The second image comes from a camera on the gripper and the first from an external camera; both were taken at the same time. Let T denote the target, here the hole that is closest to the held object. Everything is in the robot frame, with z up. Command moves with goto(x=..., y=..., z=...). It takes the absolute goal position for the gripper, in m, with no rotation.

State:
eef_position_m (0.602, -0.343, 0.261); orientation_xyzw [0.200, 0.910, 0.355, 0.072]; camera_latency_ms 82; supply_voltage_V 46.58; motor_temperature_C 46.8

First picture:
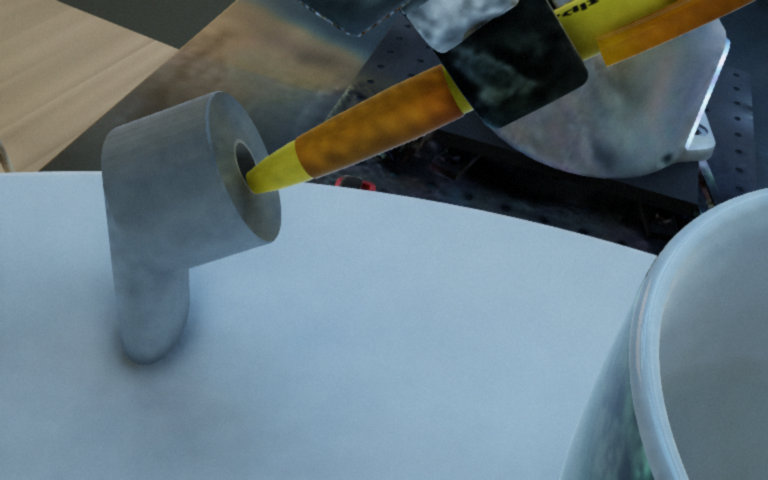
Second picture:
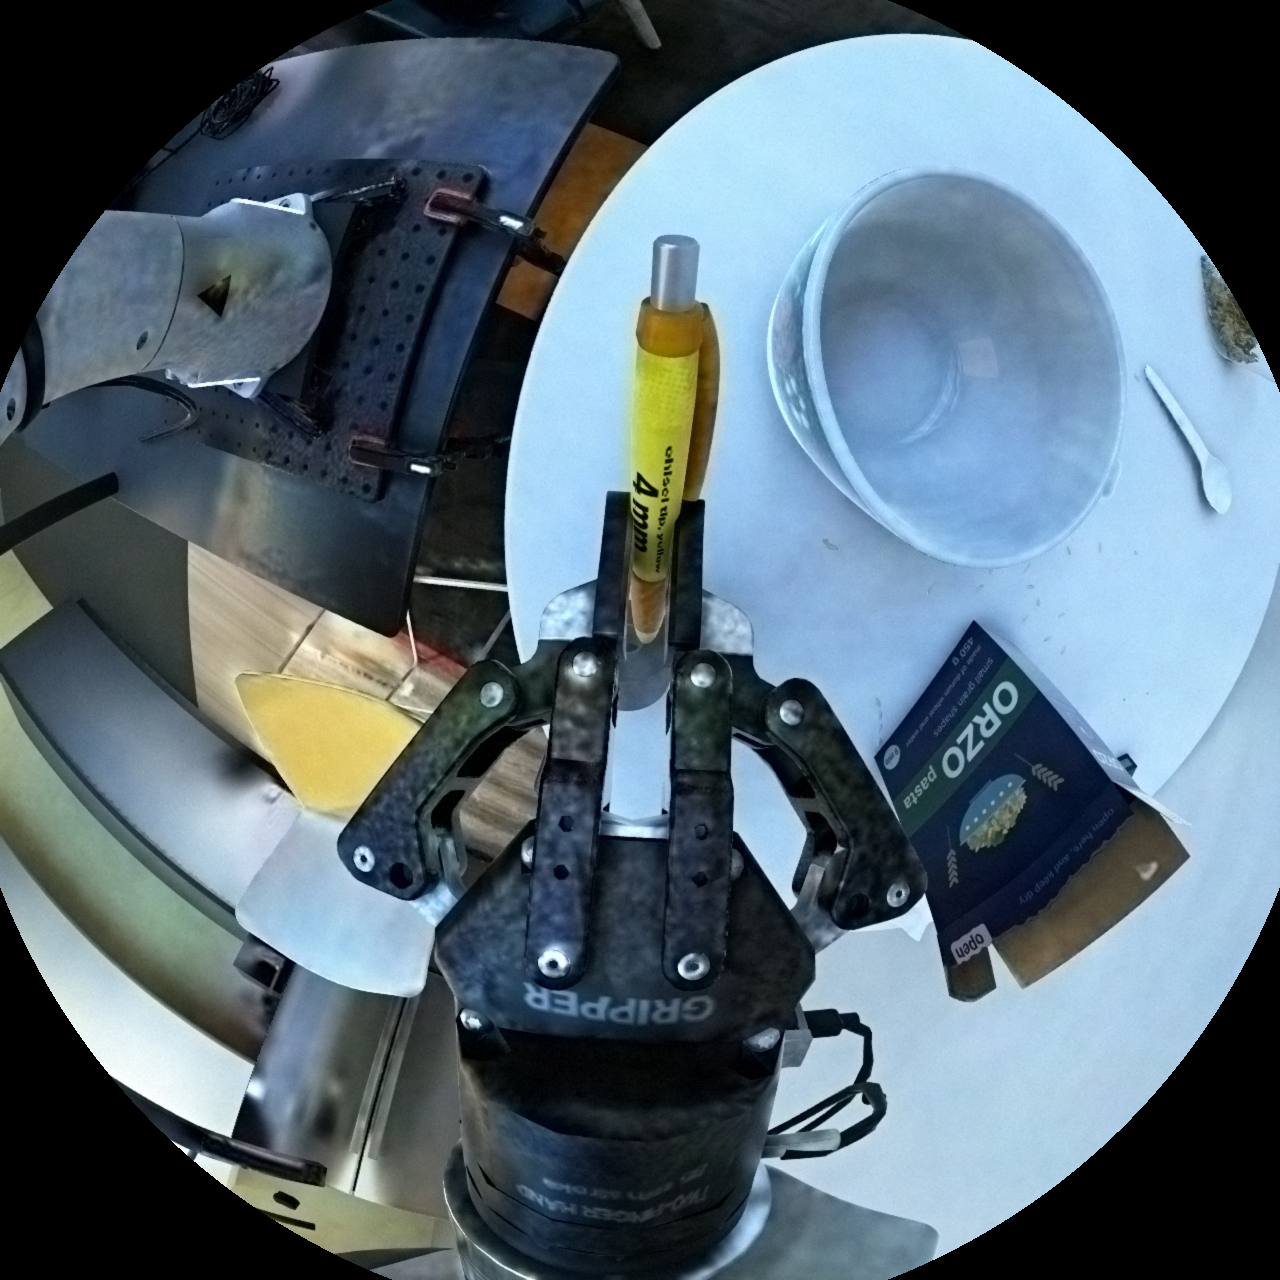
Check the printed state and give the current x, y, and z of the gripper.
(0.602, -0.343, 0.261)
